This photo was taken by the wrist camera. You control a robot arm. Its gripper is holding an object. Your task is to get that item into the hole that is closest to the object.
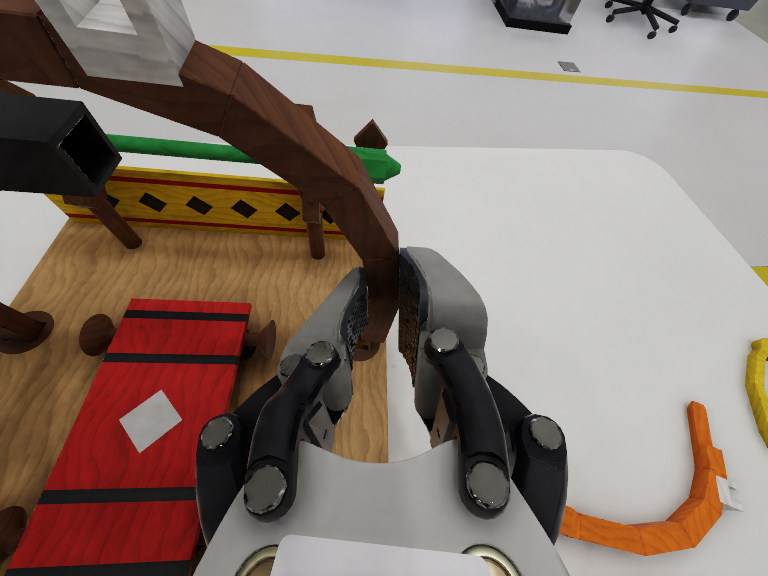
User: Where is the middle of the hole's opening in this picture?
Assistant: [359, 340]
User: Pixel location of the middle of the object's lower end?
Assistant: [372, 336]
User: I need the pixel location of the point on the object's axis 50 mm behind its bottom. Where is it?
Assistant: [380, 305]
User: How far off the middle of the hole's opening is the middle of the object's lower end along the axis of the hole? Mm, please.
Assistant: 6.8 mm
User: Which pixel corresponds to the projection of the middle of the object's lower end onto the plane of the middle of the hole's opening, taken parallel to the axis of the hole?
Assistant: [371, 339]
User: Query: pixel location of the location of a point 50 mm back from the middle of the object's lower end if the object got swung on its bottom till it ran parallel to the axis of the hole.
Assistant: [380, 300]
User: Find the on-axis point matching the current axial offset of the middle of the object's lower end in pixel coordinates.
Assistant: [360, 337]
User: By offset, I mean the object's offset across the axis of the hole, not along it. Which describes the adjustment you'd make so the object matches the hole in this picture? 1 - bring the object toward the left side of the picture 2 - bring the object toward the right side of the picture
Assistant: 1
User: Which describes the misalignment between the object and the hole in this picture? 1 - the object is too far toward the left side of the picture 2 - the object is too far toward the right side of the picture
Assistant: 2
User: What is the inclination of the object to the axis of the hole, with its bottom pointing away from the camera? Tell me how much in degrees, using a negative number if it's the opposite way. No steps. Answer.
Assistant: 3.6
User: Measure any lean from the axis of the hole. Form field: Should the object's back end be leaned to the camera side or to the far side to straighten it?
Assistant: The back end should be leaned 3.6° to the far side.
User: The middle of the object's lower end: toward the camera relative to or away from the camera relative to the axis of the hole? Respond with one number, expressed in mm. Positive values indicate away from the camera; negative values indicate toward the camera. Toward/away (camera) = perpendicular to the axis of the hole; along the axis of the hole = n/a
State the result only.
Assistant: 2.3
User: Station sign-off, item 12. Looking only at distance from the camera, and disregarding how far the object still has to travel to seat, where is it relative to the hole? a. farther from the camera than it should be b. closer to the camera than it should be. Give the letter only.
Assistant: a
